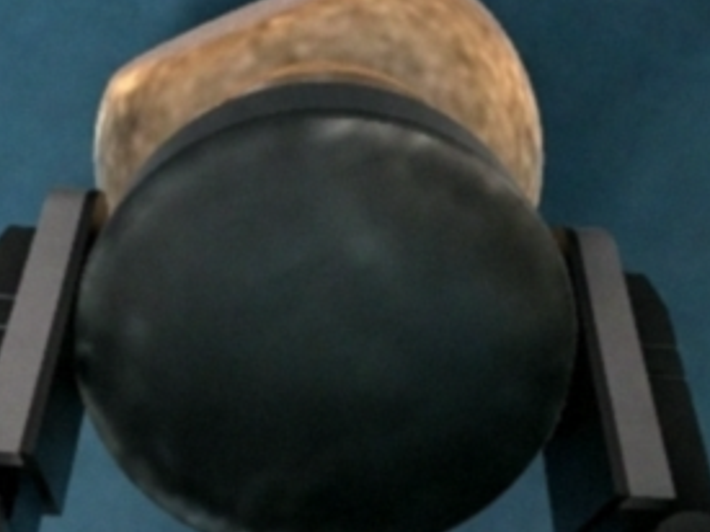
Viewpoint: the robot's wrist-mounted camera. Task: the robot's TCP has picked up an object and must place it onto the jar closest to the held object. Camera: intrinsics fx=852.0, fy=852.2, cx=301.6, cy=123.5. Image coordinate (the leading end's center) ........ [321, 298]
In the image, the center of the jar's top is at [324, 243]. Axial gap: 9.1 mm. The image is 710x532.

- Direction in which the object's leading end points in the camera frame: [0.00, -0.27, 0.96]
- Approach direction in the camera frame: [0.00, -0.22, 0.98]
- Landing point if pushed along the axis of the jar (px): [320, 273]

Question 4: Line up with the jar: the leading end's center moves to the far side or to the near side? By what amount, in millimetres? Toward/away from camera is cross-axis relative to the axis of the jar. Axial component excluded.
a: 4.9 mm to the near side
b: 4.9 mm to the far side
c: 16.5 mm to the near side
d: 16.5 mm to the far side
a

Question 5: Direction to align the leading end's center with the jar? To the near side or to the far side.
Near side
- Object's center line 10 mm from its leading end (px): [323, 333]

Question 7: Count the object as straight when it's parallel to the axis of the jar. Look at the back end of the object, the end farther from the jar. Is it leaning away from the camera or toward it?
Away
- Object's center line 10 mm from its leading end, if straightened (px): [323, 329]
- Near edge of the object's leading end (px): [306, 81]
